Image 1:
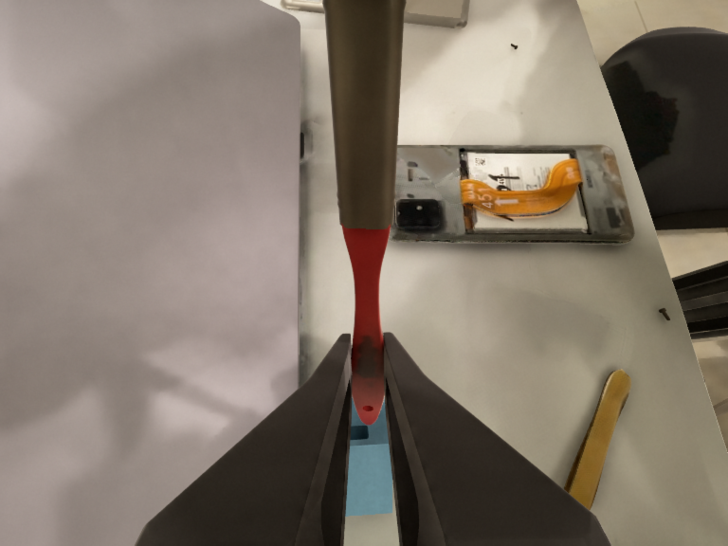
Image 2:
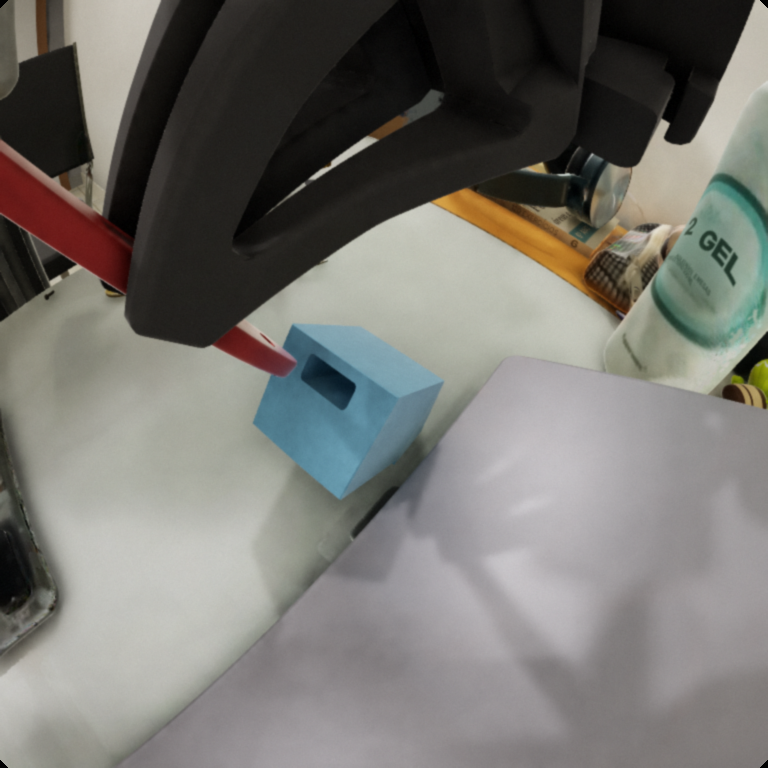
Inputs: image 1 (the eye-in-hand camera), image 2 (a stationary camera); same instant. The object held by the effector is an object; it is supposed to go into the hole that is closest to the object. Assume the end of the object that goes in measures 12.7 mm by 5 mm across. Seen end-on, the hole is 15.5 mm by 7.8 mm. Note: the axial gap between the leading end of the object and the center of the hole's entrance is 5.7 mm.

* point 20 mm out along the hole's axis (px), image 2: [271, 392]
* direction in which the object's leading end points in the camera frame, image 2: [0.21, 0.23, 0.95]
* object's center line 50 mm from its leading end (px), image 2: [133, 268]
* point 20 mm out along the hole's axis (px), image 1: [347, 392]
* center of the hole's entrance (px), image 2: [327, 381]
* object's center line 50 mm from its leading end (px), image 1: [367, 345]

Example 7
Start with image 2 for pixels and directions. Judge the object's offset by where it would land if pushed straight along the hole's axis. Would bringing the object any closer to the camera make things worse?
No

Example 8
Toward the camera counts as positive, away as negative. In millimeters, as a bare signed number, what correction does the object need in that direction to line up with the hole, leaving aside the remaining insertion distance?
6.4
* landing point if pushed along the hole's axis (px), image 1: [369, 431]

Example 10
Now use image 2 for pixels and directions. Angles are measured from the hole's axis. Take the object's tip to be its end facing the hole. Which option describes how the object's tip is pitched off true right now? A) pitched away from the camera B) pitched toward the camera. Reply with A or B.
A
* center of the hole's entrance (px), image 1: [350, 433]

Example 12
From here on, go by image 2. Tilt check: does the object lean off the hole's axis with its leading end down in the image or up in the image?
down

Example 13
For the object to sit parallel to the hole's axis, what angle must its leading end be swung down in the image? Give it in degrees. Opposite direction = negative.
-18

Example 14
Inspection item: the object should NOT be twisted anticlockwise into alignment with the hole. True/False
False

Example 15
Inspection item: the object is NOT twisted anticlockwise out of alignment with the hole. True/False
True
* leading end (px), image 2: [289, 367]
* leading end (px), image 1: [368, 420]
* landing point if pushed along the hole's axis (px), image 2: [303, 365]
